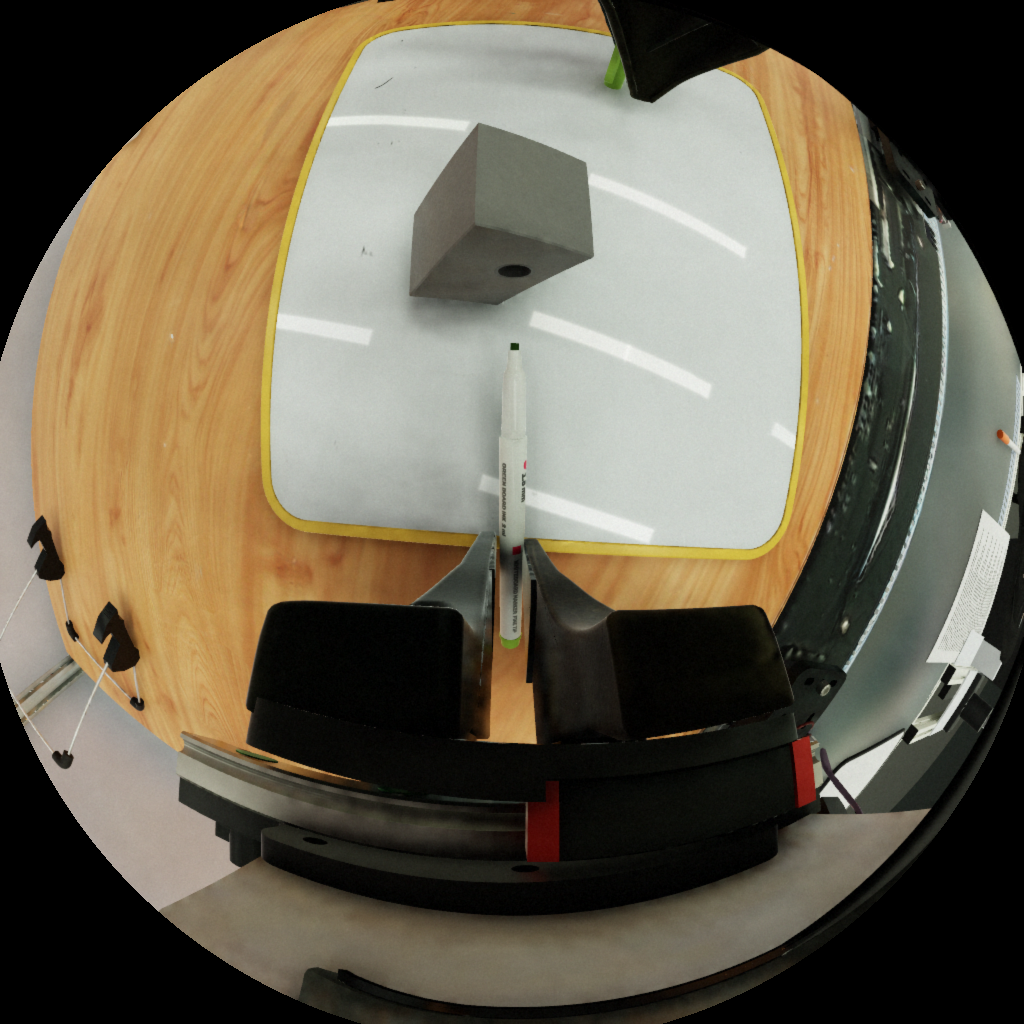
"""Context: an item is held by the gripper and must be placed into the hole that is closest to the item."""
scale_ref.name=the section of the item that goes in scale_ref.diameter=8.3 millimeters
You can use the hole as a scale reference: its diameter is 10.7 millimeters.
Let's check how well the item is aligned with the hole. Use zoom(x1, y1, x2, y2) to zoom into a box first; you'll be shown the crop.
zoom(400, 240, 620, 460)
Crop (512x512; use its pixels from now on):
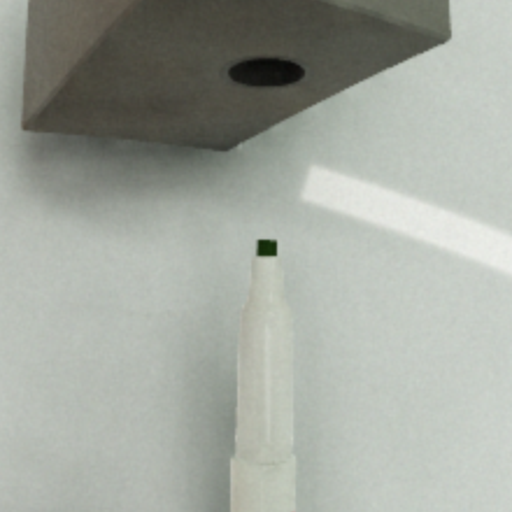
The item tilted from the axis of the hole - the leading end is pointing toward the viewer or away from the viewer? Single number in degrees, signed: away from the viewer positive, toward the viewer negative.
-11
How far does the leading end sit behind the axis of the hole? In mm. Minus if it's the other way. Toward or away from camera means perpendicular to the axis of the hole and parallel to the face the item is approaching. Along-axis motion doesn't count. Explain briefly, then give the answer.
Leading end at (267, 240), hole at (266, 73)
Gap along the axis ≈ 24.0 mm
Pushed straight in, it lands at (266, 89)
Its miss has a component of 15.9 px away from the viewer
Scale that way ≈ 2.51 px/mm
Offset = 15.9 / 2.51 = 6.3 mm
Answer: 6.3
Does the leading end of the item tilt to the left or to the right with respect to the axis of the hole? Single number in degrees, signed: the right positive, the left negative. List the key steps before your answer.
Leading end at (267, 240)
30 mm back along its center line: (264, 439)
If it were straight, that would be at (268, 444)
The difference has a component of 3.9 px to the left
At about 6.8 px/mm, that's 3.9 / 6.8 = 0.6 mm
Its rear end leans asin(0.6 / 30) = 1° that way, so its leading end points to the right
Answer: 1
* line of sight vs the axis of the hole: 67 deg
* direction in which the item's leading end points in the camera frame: [0.01, -0.91, -0.43]
